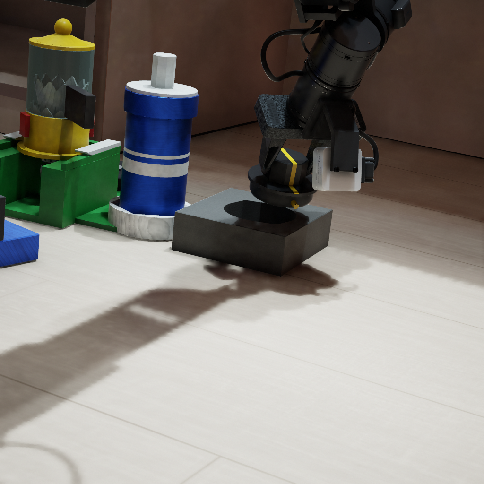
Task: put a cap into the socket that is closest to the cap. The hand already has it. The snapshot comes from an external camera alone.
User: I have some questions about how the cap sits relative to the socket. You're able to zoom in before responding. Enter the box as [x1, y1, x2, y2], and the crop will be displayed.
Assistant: [160, 90, 380, 310]
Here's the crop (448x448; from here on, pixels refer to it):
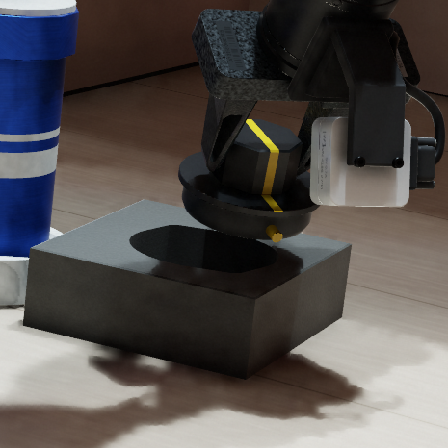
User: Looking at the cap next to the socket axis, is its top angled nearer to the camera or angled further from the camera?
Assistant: nearer
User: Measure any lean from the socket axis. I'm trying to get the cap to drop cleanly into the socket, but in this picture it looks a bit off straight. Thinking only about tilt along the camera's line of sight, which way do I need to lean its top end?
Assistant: Away from the camera
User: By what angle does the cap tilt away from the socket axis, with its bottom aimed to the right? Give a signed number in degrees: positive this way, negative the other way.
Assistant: -3.9
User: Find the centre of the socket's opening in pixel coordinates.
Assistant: [204, 248]
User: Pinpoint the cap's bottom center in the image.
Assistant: [245, 213]
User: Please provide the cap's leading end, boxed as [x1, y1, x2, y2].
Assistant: [182, 186, 307, 240]
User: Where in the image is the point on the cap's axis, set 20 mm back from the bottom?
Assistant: [251, 179]
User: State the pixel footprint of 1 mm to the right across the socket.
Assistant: 1.9
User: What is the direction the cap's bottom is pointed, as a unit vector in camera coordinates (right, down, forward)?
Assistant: [-0.16, 0.89, 0.44]
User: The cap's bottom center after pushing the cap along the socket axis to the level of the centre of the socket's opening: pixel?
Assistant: [240, 252]
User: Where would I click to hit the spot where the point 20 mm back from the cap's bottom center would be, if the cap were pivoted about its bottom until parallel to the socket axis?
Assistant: [249, 177]
